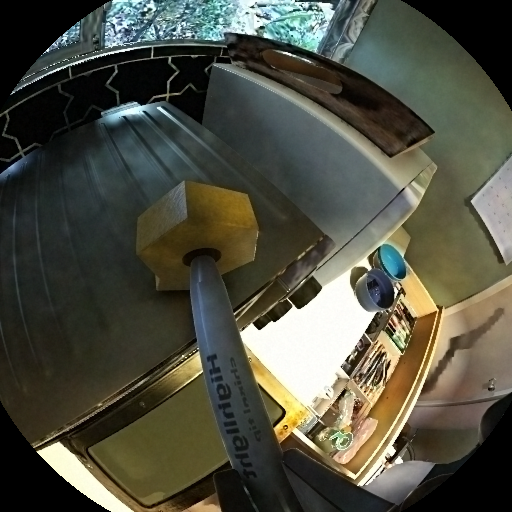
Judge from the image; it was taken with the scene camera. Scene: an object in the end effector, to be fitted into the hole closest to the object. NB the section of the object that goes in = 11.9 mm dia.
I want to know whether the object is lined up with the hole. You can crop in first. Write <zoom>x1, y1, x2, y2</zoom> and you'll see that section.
<zoom>110, 200, 280, 370</zoom>
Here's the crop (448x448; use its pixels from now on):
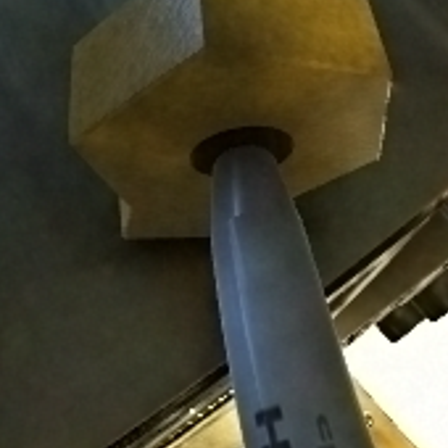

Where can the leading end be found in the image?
(244,165)

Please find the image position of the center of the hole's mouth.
(242,153)

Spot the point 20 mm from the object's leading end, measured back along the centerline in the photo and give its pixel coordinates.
(269,291)

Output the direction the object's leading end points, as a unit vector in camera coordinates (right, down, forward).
[-0.30, -0.75, 0.59]

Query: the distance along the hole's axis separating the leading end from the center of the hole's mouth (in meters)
0.003 m

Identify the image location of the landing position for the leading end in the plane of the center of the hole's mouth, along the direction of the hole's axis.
(240,146)

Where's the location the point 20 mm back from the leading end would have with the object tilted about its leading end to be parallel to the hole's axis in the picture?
(270,301)

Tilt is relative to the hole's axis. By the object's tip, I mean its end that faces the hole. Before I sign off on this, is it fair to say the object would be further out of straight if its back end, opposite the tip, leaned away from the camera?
No

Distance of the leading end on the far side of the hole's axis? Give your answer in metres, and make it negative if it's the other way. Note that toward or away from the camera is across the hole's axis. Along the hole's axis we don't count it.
-0.002
